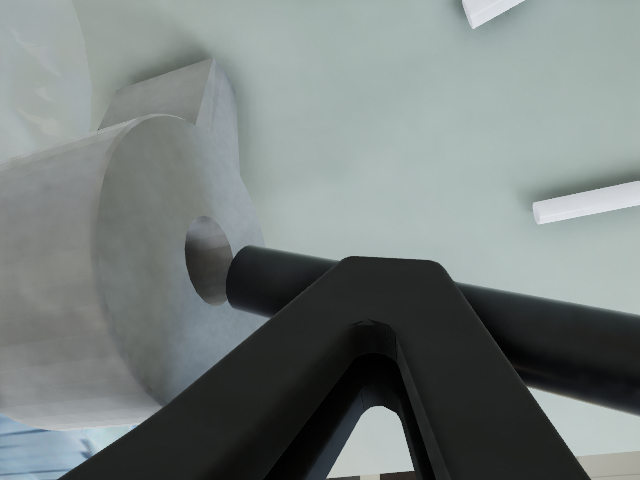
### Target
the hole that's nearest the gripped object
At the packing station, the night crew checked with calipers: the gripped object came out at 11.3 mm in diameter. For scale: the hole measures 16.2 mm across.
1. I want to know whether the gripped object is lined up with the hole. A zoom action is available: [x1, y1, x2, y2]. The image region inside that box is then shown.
[90, 190, 320, 420]
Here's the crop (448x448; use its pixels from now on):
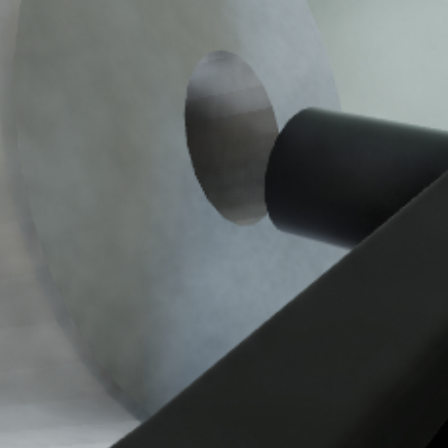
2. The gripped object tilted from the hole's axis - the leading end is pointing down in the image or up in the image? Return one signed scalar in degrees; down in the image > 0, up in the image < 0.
-19
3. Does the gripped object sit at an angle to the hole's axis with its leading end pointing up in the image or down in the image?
Up
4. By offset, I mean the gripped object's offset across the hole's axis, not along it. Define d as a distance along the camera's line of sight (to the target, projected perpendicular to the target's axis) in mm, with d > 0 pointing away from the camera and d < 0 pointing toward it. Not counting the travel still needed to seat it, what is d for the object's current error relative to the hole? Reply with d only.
-2
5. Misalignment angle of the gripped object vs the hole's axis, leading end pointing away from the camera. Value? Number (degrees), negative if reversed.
10
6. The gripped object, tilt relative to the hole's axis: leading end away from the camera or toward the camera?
Away
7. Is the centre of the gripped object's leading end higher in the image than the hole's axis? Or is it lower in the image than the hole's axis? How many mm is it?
Lower, 4 mm
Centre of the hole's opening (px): (238, 137)
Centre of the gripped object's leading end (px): (305, 170)
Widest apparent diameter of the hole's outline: 177 px
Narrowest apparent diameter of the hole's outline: 92 px
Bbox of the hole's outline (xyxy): [184, 50, 281, 225]
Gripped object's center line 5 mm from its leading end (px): (354, 181)
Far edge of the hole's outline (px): (279, 131)
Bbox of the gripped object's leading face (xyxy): [264, 107, 340, 234]
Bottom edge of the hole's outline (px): (253, 225)
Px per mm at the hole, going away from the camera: 5.6
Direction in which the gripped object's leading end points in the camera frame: [-0.90, -0.15, 0.41]
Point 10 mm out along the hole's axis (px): (337, 117)
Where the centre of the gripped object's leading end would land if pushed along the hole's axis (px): (236, 182)
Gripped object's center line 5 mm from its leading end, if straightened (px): (358, 161)
